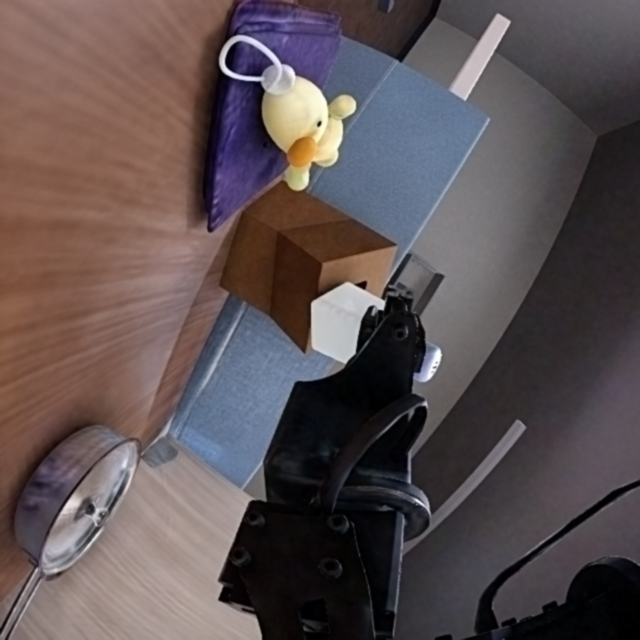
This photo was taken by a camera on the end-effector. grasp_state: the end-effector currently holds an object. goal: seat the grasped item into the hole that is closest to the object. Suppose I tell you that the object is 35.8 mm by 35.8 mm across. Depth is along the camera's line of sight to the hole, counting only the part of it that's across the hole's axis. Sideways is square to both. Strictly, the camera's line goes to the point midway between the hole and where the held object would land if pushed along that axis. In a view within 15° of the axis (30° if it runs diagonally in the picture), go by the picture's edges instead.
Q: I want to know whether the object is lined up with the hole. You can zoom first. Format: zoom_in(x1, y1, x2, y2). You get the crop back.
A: zoom_in(210, 190, 490, 470)
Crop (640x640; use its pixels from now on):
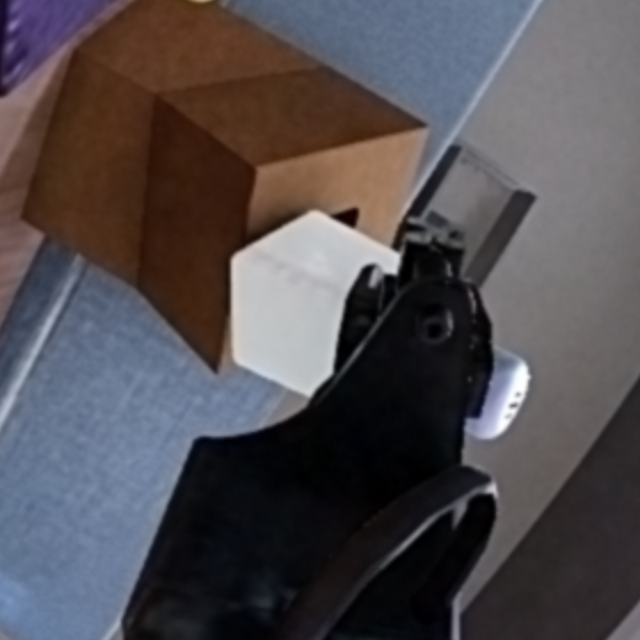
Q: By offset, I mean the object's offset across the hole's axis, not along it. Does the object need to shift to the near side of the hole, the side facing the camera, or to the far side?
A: far
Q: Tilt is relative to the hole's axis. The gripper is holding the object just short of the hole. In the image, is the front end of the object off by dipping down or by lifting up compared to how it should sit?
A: down
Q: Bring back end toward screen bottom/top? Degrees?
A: Toward screen bottom, 13°
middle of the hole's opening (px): (303, 271)
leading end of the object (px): (271, 283)
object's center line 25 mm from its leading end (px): (343, 319)
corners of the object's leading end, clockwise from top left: (226, 253), (313, 206), (308, 307), (228, 361)
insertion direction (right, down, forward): [-0.61, -0.57, 0.54]
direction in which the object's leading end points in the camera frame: [-0.74, -0.38, 0.56]
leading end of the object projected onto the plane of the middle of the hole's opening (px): (257, 271)
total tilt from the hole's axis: 13°
